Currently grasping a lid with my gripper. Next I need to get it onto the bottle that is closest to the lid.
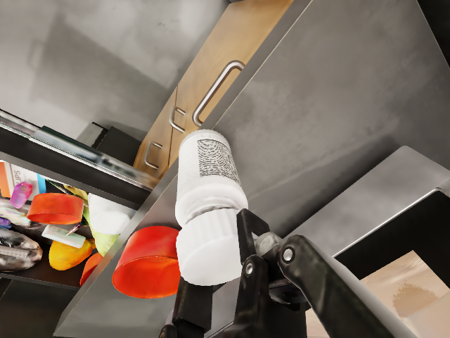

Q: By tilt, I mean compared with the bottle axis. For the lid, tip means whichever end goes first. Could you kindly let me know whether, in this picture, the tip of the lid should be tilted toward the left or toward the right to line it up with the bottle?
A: The tip should be tilted toward the right.

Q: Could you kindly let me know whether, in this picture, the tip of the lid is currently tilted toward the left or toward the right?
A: The tip is tilted toward the left.

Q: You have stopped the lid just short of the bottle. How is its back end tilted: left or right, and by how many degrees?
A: Right, 7°

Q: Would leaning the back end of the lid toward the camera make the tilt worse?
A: No
